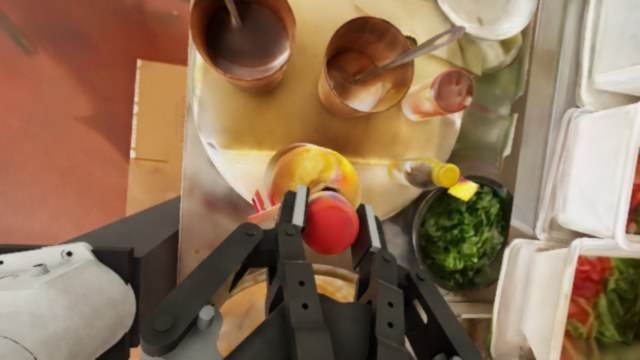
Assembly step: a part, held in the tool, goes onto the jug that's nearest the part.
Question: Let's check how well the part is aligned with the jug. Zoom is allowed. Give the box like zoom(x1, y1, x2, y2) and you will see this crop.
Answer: zoom(260, 150, 370, 260)
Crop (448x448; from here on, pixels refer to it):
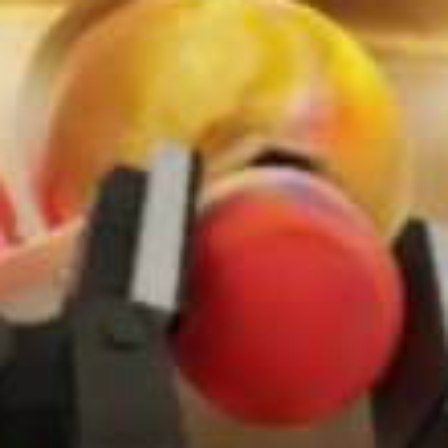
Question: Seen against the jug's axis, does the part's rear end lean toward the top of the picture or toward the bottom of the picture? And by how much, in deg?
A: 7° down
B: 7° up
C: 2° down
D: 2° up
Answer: A
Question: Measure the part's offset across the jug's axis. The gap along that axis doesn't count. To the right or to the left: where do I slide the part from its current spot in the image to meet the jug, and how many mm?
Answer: To the right, 9.8 mm
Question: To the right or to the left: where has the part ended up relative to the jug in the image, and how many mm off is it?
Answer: To the left, 9.8 mm
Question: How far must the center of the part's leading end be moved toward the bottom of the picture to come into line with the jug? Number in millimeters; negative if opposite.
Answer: -2.6
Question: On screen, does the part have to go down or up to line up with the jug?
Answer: Up
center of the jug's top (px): x=281, y=218
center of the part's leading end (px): x=265, y=271
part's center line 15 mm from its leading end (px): x=280, y=304
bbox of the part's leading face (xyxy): [156, 165, 372, 373]
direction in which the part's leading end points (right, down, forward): [-0.13, -0.20, 0.97]
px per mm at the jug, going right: 5.0
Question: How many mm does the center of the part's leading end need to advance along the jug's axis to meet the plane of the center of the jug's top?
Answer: Can't tell exactly when looking along the axis: about 18 to 41 mm. A side view would settle it.
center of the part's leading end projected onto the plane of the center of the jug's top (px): x=231, y=233
